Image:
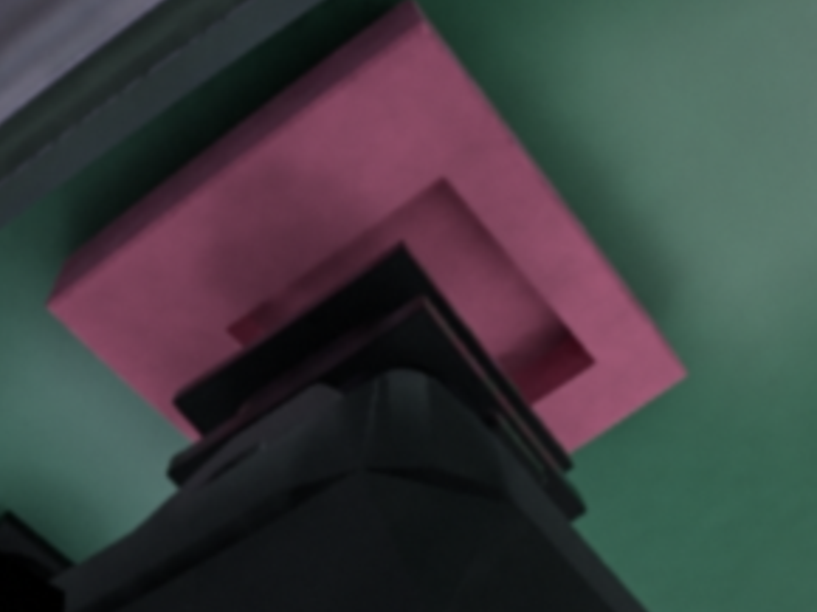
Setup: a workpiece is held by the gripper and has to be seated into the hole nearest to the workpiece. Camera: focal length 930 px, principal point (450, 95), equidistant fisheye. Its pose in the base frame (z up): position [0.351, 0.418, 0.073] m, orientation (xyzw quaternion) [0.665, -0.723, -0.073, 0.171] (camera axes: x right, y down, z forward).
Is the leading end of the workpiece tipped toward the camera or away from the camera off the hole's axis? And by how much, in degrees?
11 degrees away
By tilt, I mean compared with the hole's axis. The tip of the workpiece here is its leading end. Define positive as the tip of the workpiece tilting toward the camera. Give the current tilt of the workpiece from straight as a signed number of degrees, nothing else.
-11
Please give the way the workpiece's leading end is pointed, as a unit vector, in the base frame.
[-0.19, -0.04, -0.98]
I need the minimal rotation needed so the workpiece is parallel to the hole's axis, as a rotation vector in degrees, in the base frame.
[2, -11, 0]
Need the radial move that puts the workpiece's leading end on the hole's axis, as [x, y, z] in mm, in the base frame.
[1.1, -8.4, 0.0]
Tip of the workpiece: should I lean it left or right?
Left.
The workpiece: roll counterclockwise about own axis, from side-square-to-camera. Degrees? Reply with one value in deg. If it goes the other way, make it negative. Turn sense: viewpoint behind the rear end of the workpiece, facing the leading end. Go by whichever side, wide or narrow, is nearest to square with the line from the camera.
34
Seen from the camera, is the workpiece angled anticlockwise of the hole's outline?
No
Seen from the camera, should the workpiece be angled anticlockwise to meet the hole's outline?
Yes
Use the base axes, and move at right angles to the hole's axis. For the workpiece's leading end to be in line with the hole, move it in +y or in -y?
-y
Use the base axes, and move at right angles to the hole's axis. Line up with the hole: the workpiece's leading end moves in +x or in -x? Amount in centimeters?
0.11 cm +x
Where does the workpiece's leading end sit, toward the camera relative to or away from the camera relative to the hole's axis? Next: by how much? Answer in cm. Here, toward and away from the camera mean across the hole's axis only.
0.07 cm away
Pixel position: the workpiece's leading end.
(376, 429)
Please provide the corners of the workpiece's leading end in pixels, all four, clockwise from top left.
(174, 391), (402, 237), (570, 455), (355, 585)
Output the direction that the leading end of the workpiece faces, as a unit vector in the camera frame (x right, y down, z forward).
[-0.10, -0.15, 0.98]
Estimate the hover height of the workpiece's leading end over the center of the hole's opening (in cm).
1.74
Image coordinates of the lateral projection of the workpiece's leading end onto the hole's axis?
(432, 416)
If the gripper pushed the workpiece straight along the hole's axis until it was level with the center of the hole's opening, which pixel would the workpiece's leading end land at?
(367, 361)
